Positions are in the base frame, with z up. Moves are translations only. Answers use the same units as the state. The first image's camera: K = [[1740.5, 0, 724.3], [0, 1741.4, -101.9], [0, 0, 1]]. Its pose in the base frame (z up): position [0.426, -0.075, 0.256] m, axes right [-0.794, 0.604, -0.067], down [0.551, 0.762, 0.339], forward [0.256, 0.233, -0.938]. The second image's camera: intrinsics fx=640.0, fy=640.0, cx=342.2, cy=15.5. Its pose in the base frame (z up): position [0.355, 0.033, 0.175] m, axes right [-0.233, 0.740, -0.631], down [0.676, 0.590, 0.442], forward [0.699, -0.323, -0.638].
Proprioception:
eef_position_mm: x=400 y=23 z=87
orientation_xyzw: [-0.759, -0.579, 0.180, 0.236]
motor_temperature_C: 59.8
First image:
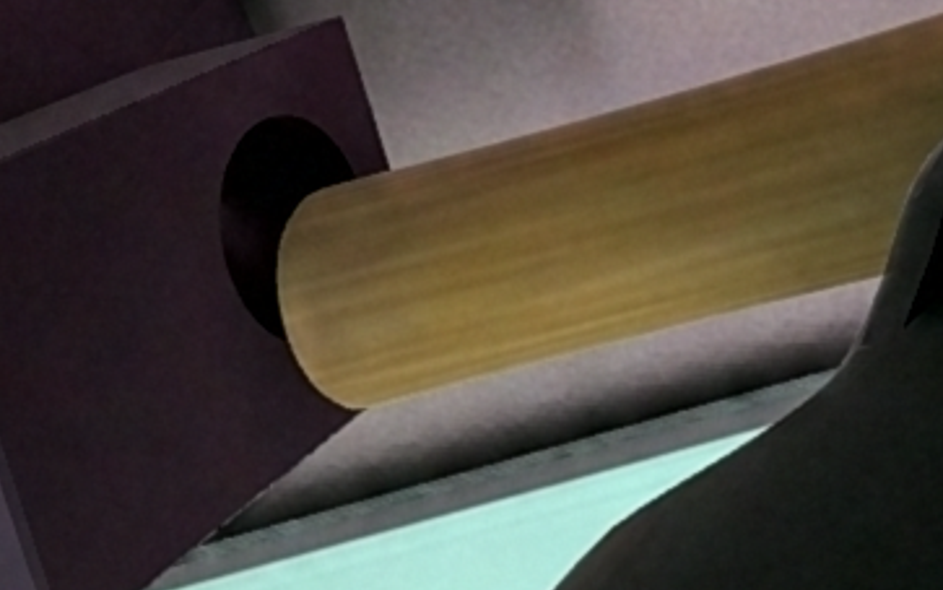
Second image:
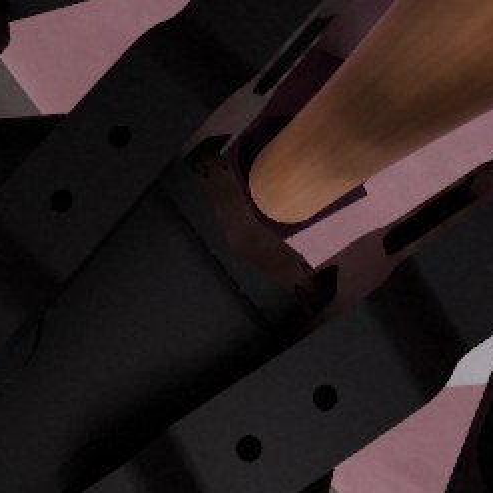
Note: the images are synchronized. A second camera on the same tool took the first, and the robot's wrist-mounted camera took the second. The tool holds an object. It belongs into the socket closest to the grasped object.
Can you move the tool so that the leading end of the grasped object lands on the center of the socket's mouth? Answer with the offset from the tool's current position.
x=1 y=-9 z=-6
